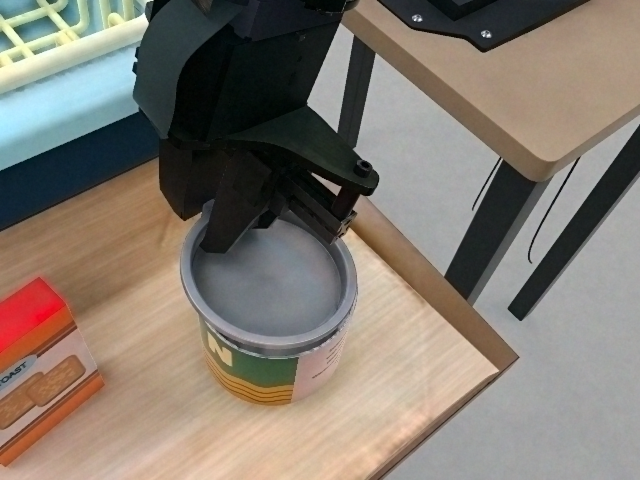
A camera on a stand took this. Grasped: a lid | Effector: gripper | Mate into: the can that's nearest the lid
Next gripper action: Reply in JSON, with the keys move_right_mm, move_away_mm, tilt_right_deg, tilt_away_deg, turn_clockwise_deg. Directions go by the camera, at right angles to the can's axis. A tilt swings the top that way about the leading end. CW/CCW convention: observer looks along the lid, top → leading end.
{"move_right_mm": 4.0, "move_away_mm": 2.9, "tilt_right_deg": -9, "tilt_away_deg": -4, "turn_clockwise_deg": 0}

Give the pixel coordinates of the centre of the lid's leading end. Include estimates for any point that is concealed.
(267, 278)

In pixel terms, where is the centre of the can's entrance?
(277, 283)

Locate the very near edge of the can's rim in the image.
(272, 356)

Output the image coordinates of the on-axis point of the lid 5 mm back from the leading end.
(269, 271)

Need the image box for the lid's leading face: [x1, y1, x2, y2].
[190, 219, 340, 346]

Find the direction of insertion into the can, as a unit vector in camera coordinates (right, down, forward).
[-0.10, 0.57, 0.82]

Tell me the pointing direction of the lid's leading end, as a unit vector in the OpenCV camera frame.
[-0.26, 0.60, 0.76]

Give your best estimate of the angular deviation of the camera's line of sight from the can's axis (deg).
31

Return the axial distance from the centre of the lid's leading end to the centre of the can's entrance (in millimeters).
8

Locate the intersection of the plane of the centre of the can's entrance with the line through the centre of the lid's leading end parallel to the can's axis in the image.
(266, 289)

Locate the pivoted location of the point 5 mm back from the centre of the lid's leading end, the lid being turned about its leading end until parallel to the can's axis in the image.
(267, 271)
